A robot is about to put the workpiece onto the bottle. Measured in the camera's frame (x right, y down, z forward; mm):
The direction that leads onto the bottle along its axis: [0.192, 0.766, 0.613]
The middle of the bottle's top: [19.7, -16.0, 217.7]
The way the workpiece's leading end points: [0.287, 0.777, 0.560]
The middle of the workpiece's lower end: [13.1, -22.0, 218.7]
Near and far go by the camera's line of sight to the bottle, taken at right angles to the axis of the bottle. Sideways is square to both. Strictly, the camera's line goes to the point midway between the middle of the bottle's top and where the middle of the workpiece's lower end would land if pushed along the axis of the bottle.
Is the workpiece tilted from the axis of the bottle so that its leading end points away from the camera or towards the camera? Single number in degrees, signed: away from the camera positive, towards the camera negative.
-3

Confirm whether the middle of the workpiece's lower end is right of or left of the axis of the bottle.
left

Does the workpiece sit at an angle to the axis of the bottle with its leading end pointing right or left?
right

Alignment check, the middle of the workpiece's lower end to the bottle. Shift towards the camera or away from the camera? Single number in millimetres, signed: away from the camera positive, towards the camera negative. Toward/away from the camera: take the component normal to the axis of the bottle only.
-4.7
